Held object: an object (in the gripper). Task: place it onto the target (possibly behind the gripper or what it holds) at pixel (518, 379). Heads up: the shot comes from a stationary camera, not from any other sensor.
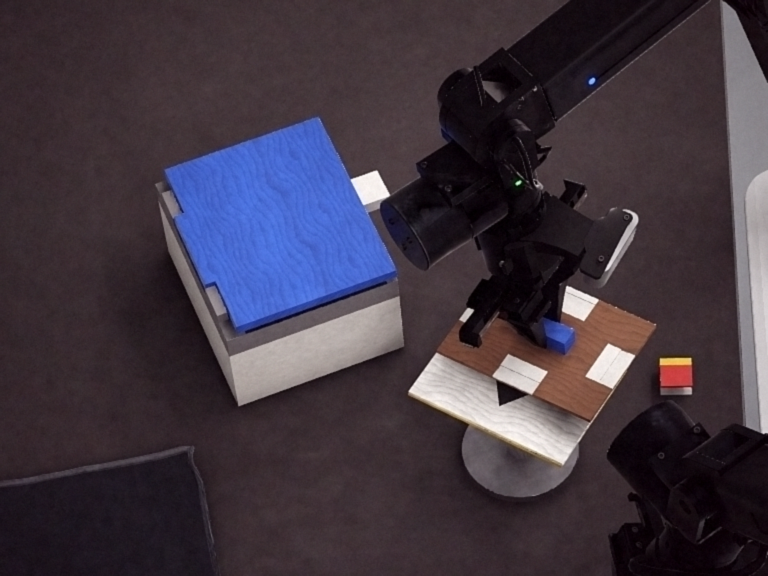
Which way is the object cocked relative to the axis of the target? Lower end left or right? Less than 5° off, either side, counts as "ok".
ok
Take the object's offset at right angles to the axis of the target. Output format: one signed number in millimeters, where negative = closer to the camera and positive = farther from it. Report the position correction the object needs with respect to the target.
-23.2
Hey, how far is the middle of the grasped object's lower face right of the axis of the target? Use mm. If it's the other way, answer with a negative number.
23.5
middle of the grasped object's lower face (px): (546, 340)
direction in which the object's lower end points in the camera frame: [0.09, 0.61, 0.79]
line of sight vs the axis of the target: 34.9°
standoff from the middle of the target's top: 18.9 mm
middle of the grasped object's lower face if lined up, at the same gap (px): (517, 365)
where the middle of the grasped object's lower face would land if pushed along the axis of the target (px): (546, 354)
